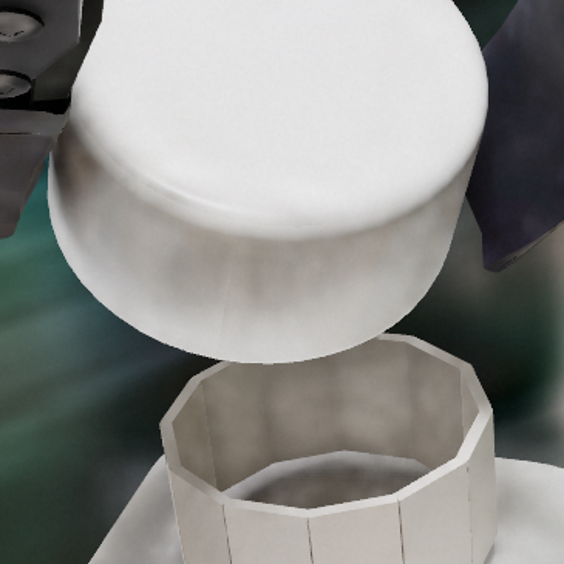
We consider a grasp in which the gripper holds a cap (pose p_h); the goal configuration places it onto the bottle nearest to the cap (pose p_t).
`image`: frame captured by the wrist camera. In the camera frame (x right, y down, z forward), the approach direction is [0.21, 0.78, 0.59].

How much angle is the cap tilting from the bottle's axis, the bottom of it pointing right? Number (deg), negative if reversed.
-13
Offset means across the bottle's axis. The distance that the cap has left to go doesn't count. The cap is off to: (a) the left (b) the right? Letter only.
a
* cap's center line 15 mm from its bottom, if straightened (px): (230, 74)
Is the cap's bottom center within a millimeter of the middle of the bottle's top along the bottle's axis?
no
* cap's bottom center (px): (246, 207)
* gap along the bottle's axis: 27 mm
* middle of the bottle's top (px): (322, 417)
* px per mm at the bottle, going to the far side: 5.0
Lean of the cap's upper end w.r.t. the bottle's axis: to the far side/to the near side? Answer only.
near side
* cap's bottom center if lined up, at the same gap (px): (299, 202)
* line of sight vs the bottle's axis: 56°
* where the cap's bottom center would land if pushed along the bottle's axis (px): (273, 421)
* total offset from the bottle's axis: 5 mm
